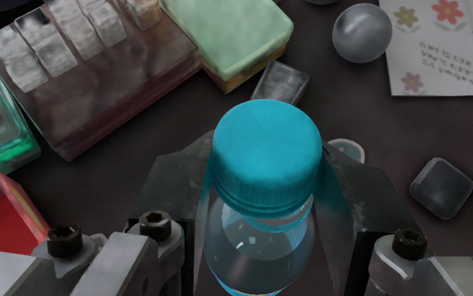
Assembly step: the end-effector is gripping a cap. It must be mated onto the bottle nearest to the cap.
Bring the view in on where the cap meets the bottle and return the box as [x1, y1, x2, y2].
[160, 86, 370, 296]
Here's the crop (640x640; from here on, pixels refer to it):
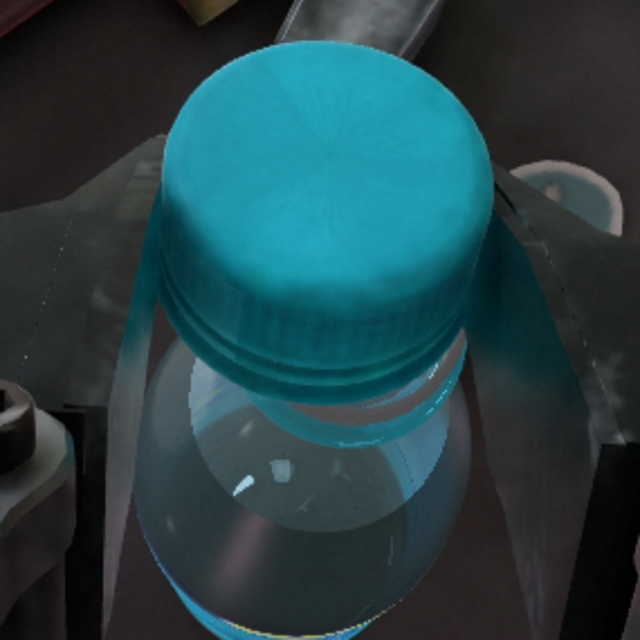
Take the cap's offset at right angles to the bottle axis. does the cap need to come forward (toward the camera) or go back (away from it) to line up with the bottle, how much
back, 3 mm
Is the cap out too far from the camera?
No
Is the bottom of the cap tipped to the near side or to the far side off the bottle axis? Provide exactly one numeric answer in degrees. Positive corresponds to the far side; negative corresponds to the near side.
-14
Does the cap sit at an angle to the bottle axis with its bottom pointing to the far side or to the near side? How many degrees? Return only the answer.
near side, 14°
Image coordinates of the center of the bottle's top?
(359, 289)
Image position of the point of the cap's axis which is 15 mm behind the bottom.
(328, 172)
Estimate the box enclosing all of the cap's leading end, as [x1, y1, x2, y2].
[152, 131, 473, 408]
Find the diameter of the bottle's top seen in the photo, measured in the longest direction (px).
221 px
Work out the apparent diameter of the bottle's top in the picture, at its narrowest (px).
208 px
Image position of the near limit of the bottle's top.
(328, 394)
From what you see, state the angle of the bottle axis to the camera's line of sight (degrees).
17°
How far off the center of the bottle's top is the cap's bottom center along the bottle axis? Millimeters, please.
14 mm
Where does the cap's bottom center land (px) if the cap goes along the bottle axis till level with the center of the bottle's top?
(304, 297)
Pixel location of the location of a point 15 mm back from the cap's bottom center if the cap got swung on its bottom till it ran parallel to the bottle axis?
(324, 208)
